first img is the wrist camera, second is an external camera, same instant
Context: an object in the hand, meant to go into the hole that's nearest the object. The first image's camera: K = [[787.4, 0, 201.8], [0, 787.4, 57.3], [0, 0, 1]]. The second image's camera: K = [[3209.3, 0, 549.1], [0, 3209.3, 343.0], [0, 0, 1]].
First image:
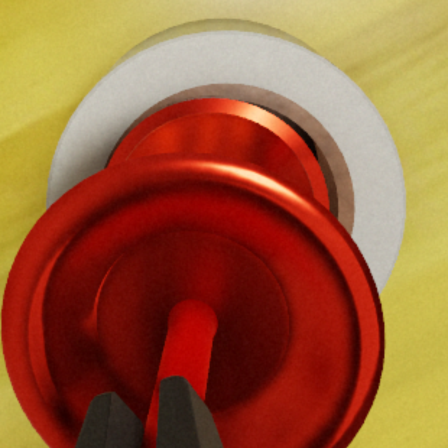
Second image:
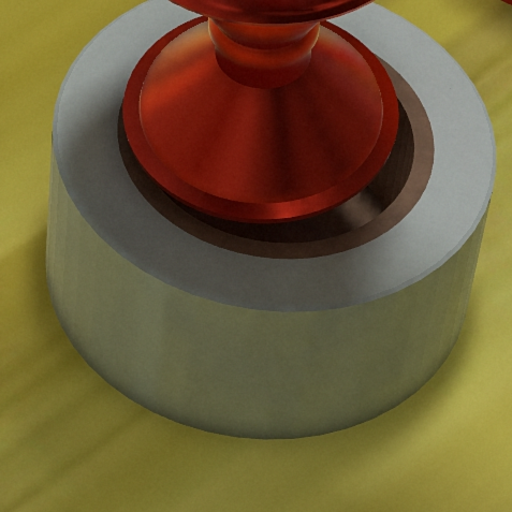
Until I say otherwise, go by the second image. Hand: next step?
Swing the object's rear end 3.4° right and 3.0° farther from the camera, pivoting on its leading end. Move the object 4.3 mm right and 0.8 mm closer to the camera. Then guide it straight in.
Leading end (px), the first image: (213, 208)
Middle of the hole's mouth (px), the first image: (226, 210)
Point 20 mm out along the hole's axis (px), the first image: (228, 234)
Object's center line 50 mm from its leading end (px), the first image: (199, 283)
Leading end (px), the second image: (261, 115)
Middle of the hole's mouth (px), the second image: (277, 136)
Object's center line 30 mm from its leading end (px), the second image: (263, 31)
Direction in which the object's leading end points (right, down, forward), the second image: [-0.09, 0.58, 0.81]
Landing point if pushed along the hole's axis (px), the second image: (259, 131)
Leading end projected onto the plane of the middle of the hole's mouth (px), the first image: (213, 202)
